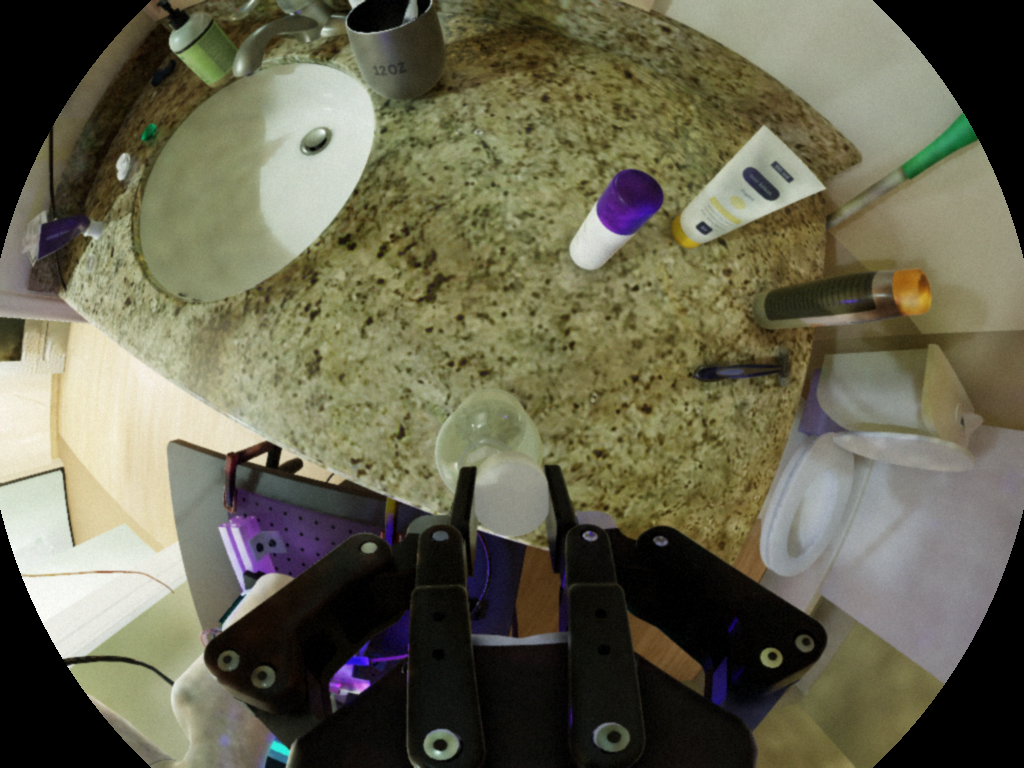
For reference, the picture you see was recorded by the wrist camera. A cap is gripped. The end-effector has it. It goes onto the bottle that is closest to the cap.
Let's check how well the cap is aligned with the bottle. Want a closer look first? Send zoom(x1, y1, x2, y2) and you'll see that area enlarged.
zoom(410, 400, 570, 560)
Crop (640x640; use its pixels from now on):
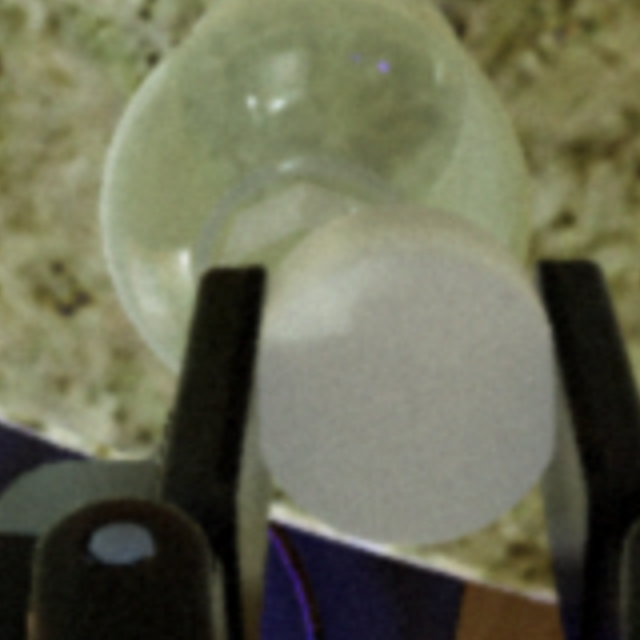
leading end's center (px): (400, 343)
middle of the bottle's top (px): (308, 317)
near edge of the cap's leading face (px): (399, 202)
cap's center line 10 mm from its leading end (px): (404, 376)
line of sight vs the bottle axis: 18 degrees
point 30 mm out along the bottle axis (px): (299, 420)
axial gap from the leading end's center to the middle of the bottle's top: 15 mm
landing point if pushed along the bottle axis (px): (395, 297)
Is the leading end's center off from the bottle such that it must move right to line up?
no
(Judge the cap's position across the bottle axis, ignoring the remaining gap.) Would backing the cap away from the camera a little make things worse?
No
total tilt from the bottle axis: 2 degrees
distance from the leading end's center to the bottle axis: 10 mm
